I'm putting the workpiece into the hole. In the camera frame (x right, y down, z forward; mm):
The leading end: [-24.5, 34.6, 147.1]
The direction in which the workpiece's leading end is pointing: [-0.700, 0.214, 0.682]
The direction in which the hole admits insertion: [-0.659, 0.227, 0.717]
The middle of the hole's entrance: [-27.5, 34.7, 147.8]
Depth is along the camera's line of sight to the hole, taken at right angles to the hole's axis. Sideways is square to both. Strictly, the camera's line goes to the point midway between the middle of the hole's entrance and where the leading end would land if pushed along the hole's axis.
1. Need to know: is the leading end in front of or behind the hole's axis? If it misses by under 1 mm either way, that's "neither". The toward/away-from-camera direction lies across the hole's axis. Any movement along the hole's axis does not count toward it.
Behind
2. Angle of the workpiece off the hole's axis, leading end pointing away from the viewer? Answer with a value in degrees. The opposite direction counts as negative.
-3.1
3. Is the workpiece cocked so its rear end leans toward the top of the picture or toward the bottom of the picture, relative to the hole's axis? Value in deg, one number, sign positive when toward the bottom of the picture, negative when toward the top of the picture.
0.6
